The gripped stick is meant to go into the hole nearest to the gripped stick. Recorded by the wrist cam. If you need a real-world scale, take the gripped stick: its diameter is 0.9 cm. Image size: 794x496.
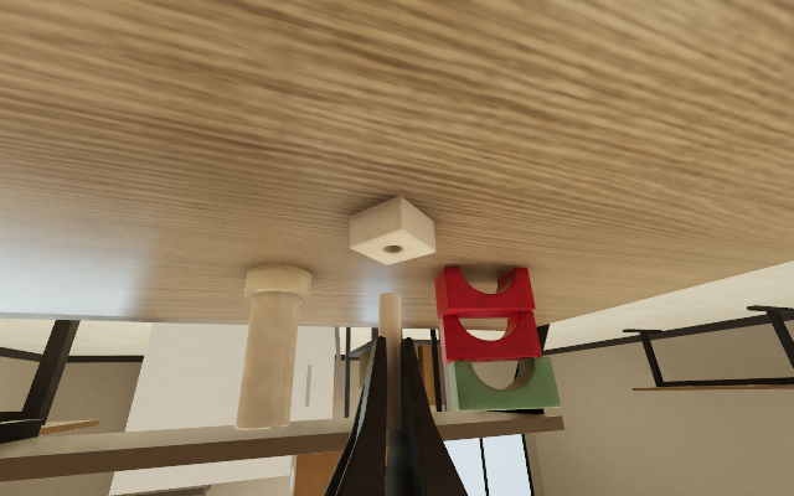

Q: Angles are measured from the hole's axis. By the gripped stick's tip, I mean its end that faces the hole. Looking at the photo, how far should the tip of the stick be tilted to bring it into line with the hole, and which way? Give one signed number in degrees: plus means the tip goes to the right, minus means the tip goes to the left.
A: -2°
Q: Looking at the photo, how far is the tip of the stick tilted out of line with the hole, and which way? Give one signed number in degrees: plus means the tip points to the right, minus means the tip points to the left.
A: 2°
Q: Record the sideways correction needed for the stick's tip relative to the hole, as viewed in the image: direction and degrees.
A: Left, 2°
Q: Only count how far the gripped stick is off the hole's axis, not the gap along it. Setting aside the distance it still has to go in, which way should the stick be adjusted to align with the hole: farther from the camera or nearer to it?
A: Farther
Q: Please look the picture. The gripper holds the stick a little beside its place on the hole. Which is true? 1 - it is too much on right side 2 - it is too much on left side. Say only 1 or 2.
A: 2
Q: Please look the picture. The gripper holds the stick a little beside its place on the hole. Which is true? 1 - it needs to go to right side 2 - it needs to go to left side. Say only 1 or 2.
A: 1
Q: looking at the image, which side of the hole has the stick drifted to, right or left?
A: left
